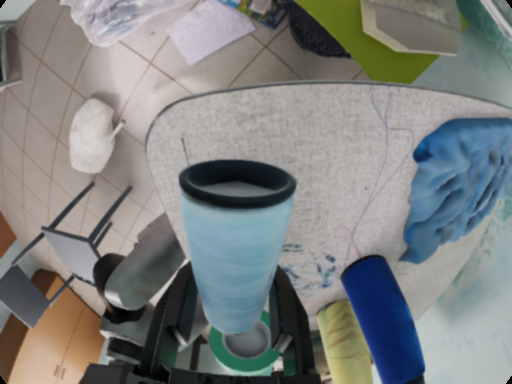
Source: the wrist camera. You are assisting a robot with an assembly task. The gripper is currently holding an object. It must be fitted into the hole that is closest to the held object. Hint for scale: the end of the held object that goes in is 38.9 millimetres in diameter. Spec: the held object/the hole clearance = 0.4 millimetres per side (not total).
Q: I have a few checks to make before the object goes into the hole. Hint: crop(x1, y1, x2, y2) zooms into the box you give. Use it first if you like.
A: crop(110, 90, 390, 370)
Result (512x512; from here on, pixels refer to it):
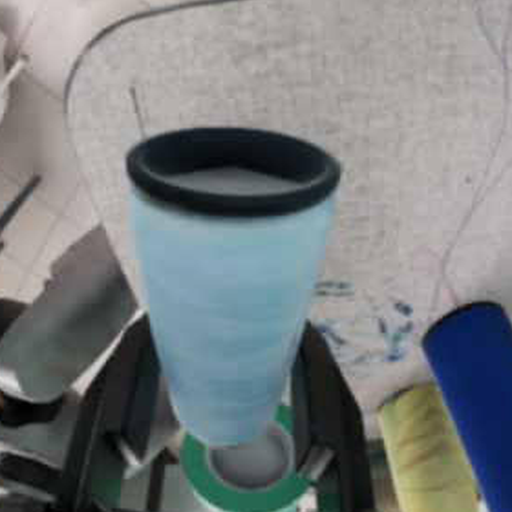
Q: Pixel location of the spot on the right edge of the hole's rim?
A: [291, 450]
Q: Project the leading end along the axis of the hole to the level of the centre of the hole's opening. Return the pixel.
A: [227, 454]
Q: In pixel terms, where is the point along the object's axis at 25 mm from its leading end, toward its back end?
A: [225, 382]
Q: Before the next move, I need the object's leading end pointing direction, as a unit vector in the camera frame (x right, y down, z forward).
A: [-0.08, 0.92, 0.39]
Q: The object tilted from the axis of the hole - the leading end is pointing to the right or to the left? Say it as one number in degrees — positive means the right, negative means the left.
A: -2
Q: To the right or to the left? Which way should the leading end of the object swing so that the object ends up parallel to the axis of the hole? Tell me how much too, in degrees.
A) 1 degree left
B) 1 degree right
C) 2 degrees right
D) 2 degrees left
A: C
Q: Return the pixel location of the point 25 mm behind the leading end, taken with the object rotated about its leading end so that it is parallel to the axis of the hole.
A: [222, 391]
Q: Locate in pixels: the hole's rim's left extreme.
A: [208, 451]
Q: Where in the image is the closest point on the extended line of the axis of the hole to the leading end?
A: [252, 417]
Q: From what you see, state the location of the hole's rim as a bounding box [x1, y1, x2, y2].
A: [208, 416, 292, 489]
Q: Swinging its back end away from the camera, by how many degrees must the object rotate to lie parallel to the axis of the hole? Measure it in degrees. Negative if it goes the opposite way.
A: -9
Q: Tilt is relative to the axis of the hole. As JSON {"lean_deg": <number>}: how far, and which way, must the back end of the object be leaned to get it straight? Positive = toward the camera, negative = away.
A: {"lean_deg": 9}
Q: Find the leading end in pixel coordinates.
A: [224, 420]
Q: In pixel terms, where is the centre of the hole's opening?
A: [250, 451]
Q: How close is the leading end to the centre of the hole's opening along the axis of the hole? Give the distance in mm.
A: Can't tell exactly from this far: probably 33 to 54 mm. A closer look would help.
